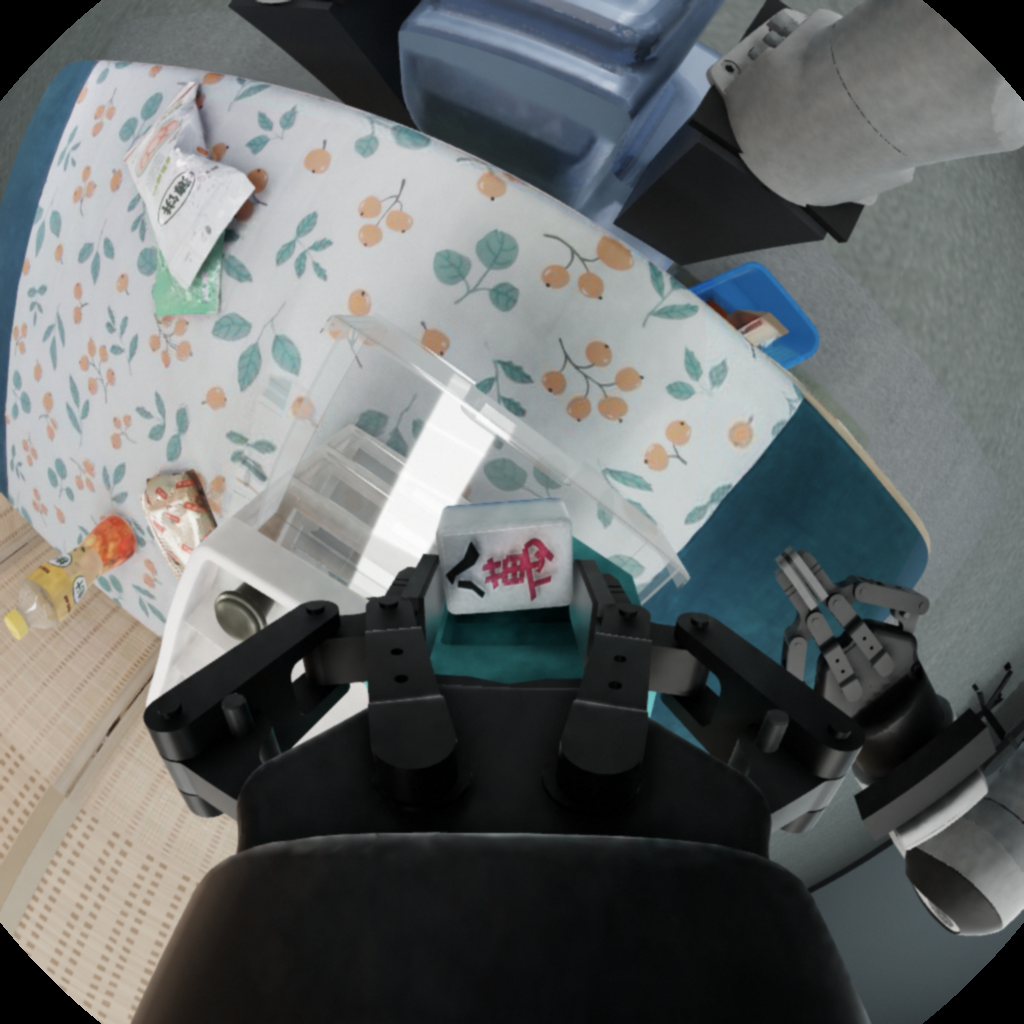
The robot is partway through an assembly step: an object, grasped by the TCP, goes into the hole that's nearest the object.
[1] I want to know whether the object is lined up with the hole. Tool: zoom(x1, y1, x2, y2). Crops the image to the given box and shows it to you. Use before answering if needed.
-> zoom(390, 420, 630, 660)
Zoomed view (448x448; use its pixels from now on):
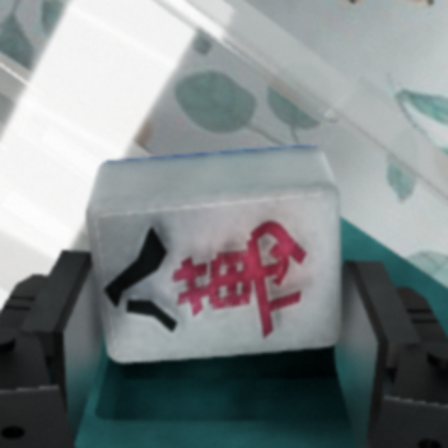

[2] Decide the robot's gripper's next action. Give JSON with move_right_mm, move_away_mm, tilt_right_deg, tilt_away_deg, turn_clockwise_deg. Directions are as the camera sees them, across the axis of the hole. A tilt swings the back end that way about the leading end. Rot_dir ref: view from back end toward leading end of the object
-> {"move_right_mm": -0.1, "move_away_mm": -4.8, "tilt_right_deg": 1, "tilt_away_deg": -4, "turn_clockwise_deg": 5}

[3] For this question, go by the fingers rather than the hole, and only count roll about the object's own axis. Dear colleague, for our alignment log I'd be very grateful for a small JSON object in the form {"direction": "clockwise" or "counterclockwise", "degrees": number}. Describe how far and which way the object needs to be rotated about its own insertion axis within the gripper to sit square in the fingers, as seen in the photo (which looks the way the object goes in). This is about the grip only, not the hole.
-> {"direction": "clockwise", "degrees": 2}

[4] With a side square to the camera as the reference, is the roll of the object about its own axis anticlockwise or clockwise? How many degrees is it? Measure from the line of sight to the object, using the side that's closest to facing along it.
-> 1 degree clockwise
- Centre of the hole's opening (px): [226, 375]
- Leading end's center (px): [223, 329]
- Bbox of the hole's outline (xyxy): [92, 333, 355, 419]
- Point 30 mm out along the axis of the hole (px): [216, 243]
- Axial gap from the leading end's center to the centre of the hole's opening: 8 mm
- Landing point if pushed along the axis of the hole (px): [225, 360]
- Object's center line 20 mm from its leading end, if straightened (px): [217, 240]
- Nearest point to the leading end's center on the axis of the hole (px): [223, 344]
